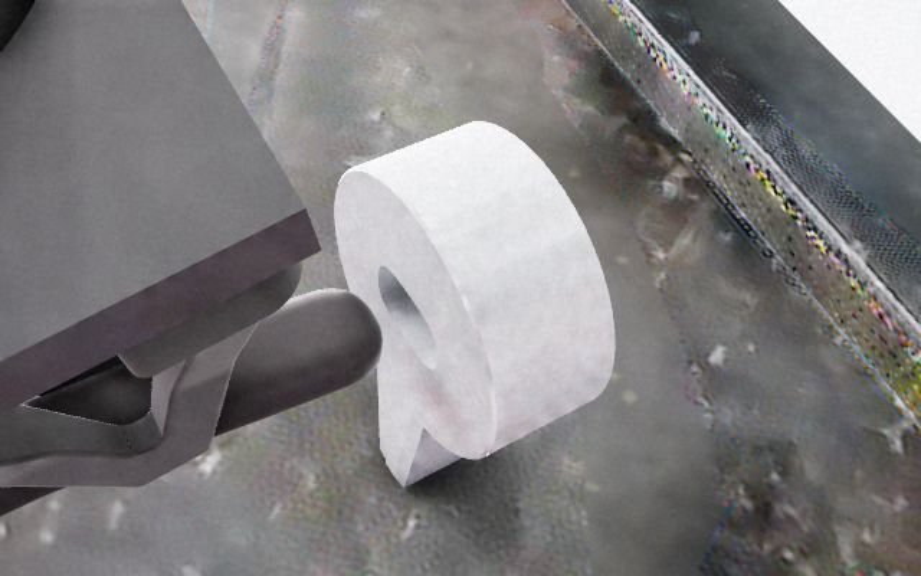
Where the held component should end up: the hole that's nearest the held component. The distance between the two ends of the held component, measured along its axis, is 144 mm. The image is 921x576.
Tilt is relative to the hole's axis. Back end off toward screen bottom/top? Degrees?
Toward screen top, 3°
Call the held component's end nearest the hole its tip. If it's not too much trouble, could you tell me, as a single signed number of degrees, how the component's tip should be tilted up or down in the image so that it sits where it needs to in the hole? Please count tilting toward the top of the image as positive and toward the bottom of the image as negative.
+3°
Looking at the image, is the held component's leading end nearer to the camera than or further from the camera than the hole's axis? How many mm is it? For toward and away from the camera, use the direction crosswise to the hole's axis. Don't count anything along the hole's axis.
2.3 mm further
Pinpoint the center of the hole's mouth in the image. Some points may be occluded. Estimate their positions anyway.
(406, 317)
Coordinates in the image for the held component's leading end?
(374, 322)
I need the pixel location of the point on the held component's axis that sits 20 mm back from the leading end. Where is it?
(273, 359)
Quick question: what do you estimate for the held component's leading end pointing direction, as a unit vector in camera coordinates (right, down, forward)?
[0.86, -0.32, 0.39]
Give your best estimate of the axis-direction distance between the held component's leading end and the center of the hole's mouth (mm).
5.4
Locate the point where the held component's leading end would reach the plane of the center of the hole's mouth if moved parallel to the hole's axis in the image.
(399, 310)
